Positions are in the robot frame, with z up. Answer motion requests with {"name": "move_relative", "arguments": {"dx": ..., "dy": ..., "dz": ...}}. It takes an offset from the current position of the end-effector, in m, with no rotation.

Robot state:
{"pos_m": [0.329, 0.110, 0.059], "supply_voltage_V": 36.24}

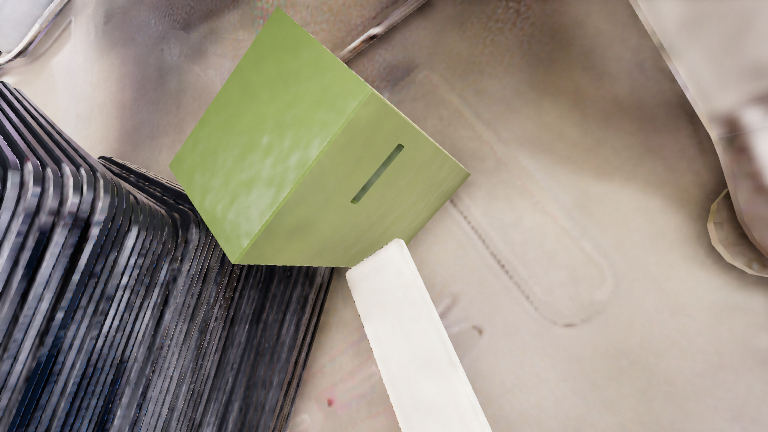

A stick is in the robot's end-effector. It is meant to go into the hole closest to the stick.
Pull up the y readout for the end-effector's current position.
0.110

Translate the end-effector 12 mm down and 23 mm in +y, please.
{"name": "move_relative", "arguments": {"dx": 0.000, "dy": 0.023, "dz": -0.012}}
